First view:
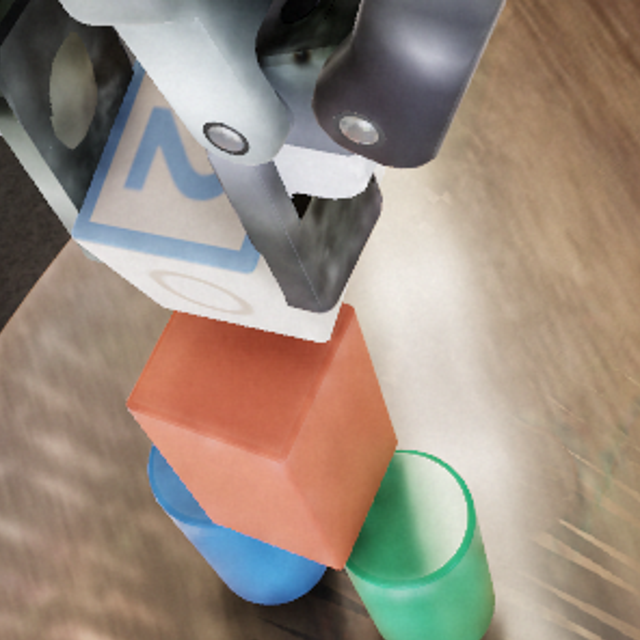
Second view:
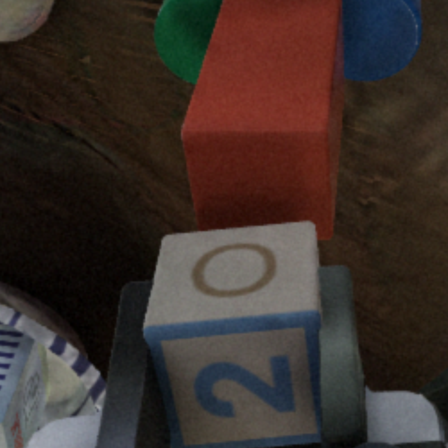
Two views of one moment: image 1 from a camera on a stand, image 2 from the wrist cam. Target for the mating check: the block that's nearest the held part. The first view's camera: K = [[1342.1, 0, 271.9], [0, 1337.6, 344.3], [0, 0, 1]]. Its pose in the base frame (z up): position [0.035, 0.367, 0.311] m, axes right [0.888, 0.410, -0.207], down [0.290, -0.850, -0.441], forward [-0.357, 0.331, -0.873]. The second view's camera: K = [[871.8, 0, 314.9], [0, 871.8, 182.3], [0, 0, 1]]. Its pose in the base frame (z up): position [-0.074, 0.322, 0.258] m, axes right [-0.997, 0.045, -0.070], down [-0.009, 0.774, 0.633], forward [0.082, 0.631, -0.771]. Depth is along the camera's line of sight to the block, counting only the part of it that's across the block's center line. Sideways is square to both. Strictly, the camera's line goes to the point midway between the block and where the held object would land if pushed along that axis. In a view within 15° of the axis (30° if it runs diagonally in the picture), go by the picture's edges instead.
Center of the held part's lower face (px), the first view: (273,237)
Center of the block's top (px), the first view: (238,354)
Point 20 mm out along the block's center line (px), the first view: (208,296)
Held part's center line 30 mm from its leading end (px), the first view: (192,155)
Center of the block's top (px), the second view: (259,188)
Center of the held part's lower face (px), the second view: (248,287)
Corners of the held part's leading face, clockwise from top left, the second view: (161,232), (314,217), (327,338), (186,352)
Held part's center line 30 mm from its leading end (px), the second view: (242,387)
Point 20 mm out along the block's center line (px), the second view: (246,256)
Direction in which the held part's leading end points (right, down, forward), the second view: [-0.04, -0.48, 0.88]
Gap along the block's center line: 13 mm
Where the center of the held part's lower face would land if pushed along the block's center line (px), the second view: (255,244)
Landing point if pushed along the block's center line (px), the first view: (289,277)
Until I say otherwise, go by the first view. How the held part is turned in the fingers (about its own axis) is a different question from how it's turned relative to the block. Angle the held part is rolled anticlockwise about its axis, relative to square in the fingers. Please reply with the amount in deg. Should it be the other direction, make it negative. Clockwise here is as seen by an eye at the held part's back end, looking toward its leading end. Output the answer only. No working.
1
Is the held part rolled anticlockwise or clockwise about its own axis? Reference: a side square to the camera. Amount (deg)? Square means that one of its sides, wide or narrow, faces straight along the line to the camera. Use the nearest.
Anticlockwise, 30 degrees
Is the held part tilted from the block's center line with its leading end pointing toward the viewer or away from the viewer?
Away
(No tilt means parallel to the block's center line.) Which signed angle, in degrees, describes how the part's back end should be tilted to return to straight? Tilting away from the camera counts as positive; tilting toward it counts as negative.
+2°
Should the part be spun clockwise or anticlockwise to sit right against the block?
clockwise
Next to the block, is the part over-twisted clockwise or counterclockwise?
counterclockwise
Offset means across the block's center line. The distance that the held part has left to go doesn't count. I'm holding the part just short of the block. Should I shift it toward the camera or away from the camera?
I should shift it toward the camera.
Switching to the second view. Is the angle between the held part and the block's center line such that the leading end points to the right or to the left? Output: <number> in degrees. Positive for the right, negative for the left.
-4
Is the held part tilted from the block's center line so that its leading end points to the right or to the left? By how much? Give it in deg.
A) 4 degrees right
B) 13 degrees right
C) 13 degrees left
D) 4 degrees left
D
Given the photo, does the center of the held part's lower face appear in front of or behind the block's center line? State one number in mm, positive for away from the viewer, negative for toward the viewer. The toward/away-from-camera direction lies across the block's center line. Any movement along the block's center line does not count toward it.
16
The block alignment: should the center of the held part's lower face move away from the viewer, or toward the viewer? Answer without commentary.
Toward
